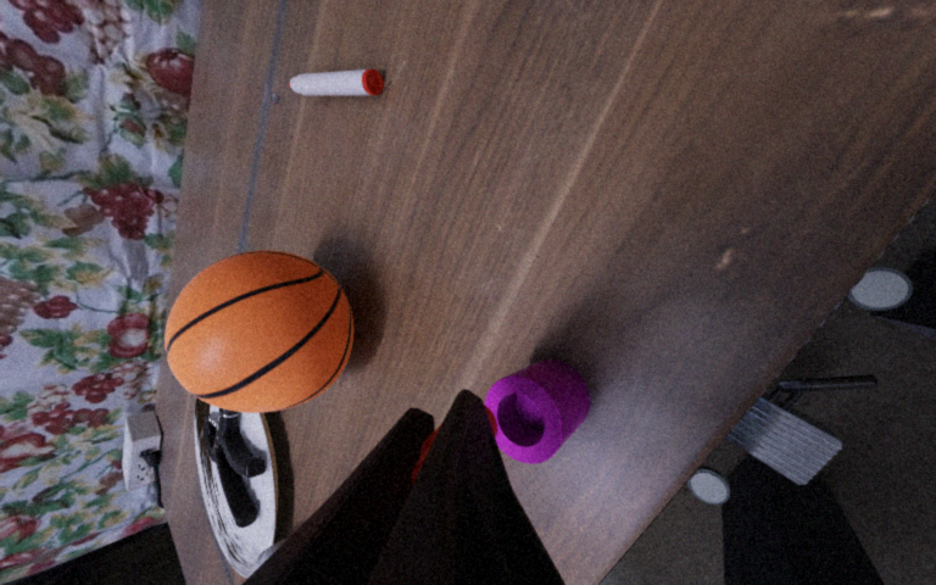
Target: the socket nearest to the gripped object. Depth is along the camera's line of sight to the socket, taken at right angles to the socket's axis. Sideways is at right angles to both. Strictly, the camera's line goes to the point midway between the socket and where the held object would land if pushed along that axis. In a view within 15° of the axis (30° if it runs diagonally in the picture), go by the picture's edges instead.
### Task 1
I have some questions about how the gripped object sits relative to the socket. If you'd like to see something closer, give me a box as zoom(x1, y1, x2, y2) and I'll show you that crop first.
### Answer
zoom(420, 360, 580, 520)
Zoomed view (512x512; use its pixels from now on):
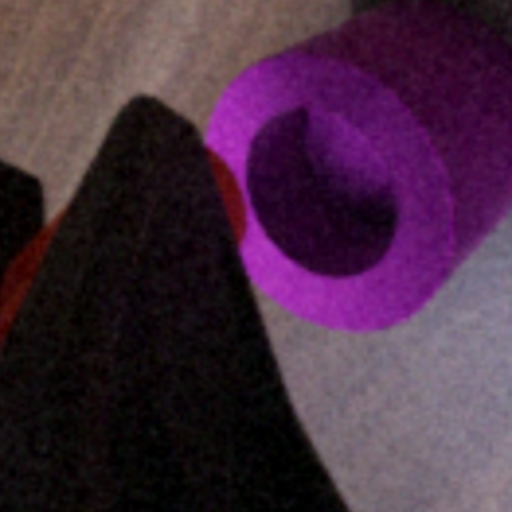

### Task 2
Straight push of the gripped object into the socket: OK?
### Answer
Not yet. Tilt the gripped object's rear end 11° toward the top of the picture and 15° to the far side, pivoting on its leading end. Shift the gripped object 8 mm toward the bottom of the picture. Then slide it straight in.
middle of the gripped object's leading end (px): (173, 207)
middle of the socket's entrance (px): (317, 191)
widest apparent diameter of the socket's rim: 182 px
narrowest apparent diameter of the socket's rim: 138 px
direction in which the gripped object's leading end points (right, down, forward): [0.31, -0.01, 0.95]
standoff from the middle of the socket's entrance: 26 mm
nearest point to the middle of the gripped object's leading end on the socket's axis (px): (213, 266)
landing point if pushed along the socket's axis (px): (281, 142)
